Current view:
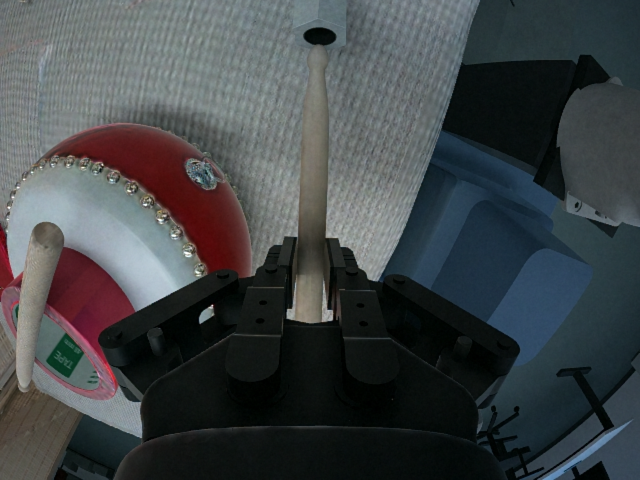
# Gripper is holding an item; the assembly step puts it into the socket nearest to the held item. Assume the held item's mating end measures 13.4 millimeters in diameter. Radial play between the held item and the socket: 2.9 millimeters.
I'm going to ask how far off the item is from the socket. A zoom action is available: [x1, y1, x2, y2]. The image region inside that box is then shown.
[260, 0, 370, 110]
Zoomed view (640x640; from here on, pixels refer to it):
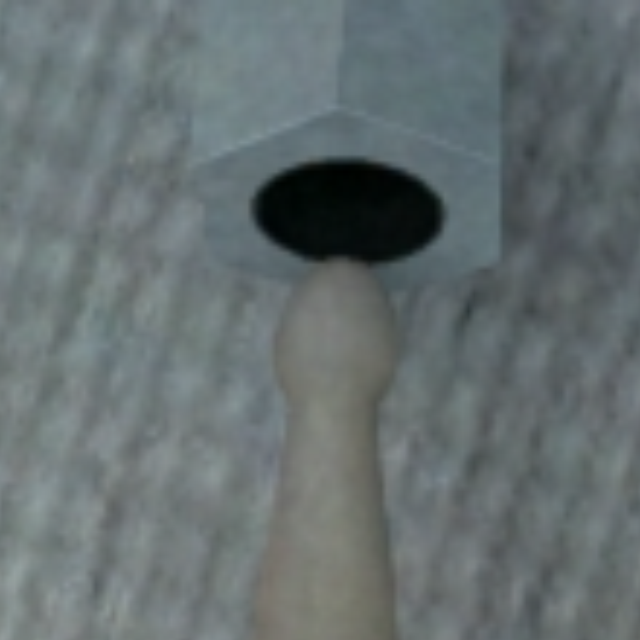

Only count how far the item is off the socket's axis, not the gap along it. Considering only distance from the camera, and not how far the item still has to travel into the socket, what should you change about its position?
Move it closer to the camera

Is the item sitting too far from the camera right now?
Yes

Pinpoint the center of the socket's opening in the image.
x=348, y=214

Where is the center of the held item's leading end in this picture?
x=342, y=267

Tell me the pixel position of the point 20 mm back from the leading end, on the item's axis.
x=335, y=418

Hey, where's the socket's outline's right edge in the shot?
x=438, y=220

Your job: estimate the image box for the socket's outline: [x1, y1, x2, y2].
[258, 162, 438, 262]

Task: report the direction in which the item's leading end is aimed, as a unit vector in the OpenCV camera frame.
[0.03, -1.00, -0.05]

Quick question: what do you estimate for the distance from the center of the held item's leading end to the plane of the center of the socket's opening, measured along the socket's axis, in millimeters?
5.2

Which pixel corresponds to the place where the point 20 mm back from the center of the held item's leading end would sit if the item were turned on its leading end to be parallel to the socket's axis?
x=332, y=415

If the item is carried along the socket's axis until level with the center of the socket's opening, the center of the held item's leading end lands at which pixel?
x=344, y=231

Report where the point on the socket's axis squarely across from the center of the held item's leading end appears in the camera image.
x=346, y=250
